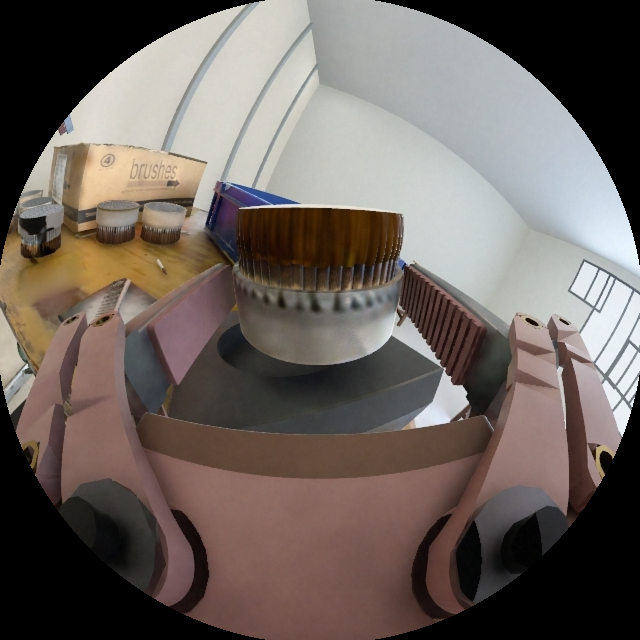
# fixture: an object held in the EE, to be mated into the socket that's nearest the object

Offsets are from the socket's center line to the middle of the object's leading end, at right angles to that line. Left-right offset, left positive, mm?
-18.5 mm
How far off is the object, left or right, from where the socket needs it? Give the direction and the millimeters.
18.5 mm right
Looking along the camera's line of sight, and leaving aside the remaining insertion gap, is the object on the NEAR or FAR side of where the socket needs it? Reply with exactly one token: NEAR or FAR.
NEAR
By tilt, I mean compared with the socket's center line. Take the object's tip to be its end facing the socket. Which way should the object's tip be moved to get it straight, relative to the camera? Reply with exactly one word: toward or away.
toward
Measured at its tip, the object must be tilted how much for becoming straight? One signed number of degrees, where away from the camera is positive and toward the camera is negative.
-10°
